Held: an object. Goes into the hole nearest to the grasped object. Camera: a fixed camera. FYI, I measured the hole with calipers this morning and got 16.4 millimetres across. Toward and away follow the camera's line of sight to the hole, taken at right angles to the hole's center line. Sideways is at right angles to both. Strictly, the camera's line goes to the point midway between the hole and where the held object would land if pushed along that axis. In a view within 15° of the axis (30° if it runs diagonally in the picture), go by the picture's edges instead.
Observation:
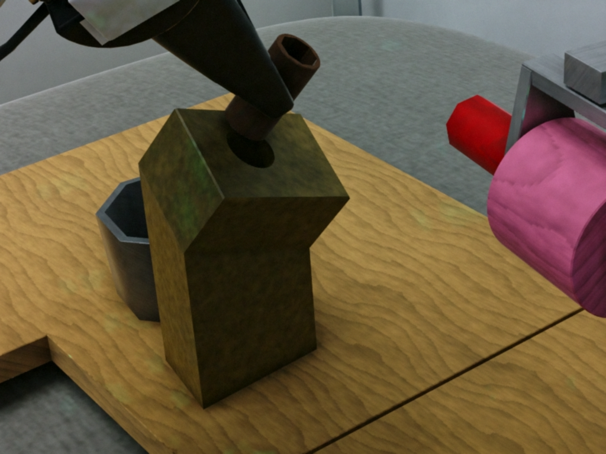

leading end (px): (245, 123)
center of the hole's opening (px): (250, 147)
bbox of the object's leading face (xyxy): [224, 105, 267, 141]
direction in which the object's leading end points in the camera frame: [-0.54, 0.66, 0.53]
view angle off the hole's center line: 56°
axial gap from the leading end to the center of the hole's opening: 2 mm
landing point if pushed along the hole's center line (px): (242, 128)
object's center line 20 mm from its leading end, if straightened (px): (279, 77)

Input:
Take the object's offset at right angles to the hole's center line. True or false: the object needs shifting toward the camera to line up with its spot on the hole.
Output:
True

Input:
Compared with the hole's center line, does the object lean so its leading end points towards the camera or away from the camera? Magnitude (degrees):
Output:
4° towards

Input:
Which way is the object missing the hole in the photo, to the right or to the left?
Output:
It's missing it to the left.

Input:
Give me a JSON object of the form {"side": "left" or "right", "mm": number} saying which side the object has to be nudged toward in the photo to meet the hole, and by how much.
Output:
{"side": "right", "mm": 5}
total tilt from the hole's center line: 4°
